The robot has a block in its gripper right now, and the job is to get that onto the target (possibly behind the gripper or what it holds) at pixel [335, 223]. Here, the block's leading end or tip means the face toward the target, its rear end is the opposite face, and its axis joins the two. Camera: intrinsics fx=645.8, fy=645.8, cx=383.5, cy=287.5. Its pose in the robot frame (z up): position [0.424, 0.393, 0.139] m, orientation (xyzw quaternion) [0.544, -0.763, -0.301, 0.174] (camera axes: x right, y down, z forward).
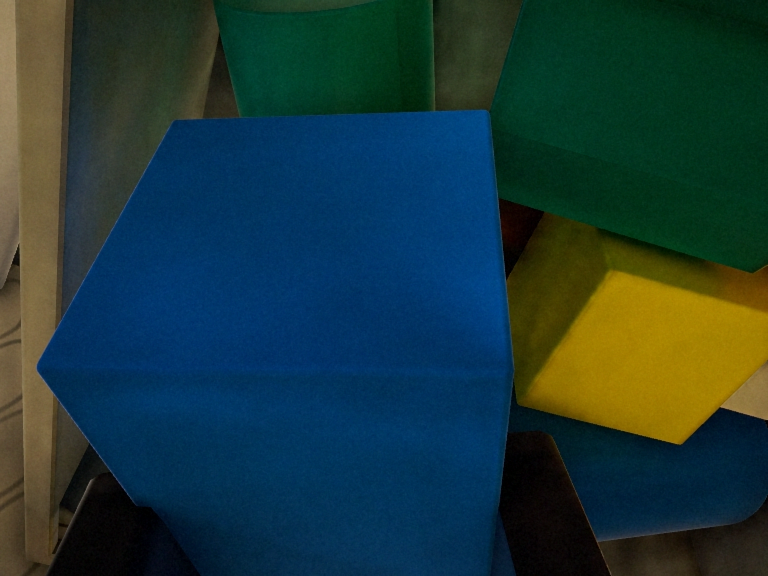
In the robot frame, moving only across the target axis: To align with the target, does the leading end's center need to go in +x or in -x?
+x
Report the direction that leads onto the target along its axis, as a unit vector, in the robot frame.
[0.00, 0.00, -1.00]
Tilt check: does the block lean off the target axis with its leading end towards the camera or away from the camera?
Towards
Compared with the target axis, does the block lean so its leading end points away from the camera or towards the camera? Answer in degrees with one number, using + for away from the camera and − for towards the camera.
-5
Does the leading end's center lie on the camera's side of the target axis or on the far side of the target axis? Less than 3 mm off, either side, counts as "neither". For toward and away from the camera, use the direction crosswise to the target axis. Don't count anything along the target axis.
neither
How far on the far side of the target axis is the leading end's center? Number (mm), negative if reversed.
0
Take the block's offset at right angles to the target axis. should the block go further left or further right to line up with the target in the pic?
further left
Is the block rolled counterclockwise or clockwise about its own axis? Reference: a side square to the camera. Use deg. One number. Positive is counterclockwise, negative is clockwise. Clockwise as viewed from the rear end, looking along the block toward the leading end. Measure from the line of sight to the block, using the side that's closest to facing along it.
+10
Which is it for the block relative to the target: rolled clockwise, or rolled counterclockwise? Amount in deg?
Clockwise, 1 deg
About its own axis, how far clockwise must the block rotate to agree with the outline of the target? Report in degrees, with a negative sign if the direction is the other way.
-1
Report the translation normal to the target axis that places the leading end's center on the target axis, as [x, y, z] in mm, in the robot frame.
[2.8, 4.7, 0.0]
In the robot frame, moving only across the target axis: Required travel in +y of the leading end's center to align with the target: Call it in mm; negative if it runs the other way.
+5
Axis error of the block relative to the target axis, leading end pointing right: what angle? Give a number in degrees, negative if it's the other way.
-1
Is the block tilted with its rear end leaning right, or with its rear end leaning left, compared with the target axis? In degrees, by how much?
Right, 1 deg
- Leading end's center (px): (359, 327)
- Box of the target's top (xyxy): [267, 11, 387, 362]
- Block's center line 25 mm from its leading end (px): (335, 526)
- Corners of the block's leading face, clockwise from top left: (171, 117), (490, 106), (473, 455), (286, 452)
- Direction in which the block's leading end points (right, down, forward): [0.06, -0.71, 0.70]
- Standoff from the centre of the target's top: 21 mm
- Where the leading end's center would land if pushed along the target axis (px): (372, 229)
